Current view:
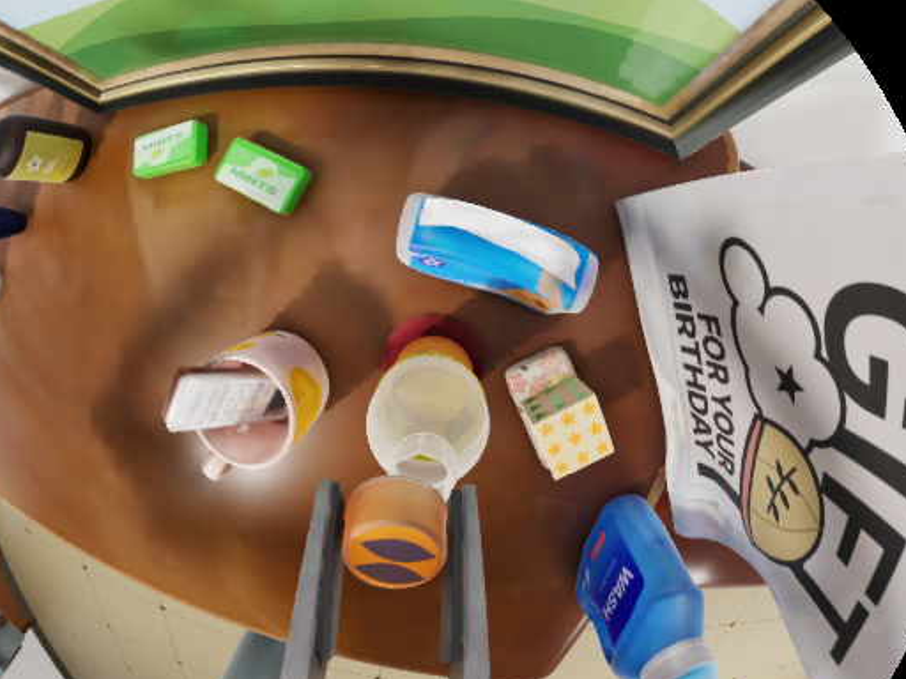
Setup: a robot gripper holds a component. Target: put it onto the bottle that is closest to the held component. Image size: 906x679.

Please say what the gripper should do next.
Swing the component's rear end 5 degrees left and 6 degrees closer to the camera, pivoting on its leading end. Shift the component 7.0 mm right and 5.1 mm farther from the camera. Then guide it straight on.
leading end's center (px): (396, 514)
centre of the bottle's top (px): (420, 482)
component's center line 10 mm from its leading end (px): (395, 535)
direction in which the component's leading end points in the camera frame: [0.07, -0.41, 0.91]
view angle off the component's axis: 41 degrees
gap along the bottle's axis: 32.0 mm
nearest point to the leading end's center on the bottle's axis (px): (415, 529)
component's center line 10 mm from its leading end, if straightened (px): (392, 532)
